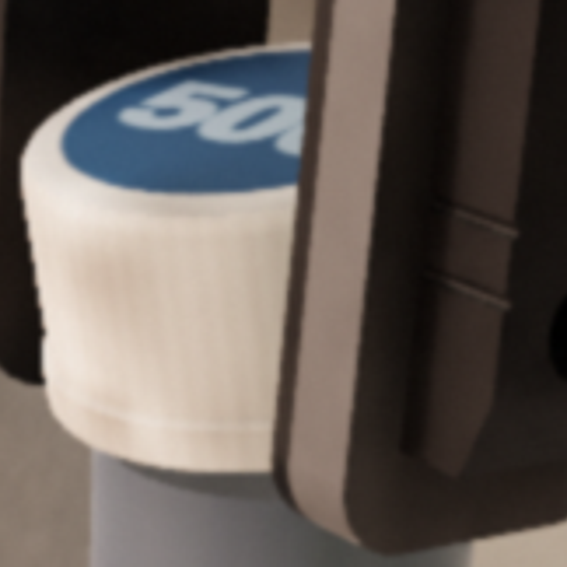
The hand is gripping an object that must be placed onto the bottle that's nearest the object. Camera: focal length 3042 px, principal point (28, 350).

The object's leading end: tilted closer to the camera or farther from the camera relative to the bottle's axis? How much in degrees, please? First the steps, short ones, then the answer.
If it were straight, the object would be seen about 67° from end-on
It's seen about 65° from end-on
Its upper end leans 67 - 65 = 2° closer to the camera, so its leading end points farther from the camera
Final answer: 2 degrees farther
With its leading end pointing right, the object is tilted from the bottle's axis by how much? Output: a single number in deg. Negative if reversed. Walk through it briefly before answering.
Leading end at (285, 363)
10 mm back along its center line: (268, 222)
If it were straight, that would be at (287, 219)
The difference has a component of 18.9 px left
At about 15.75 px/mm, that's 18.9 / 15.75 = 1.2 mm
Its upper end leans asin(1.2 / 10) = 7° that way, so its leading end points right
Final answer: 7
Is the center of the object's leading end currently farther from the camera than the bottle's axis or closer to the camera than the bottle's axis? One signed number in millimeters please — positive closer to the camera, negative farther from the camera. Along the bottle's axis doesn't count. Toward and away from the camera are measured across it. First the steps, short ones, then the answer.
Leading end at (285, 363), bottle at (282, 418)
Gap along the axis ≈ 3.7 mm
Pushed straight on, it lands at (285, 415)
Its miss has a component of 2.2 px farther from the camera
Scale that way ≈ 6.26 px/mm
Offset = 2.2 / 6.26 = 0.4 mm
Final answer: -0.4
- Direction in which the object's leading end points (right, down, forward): [0.15, 0.90, 0.40]
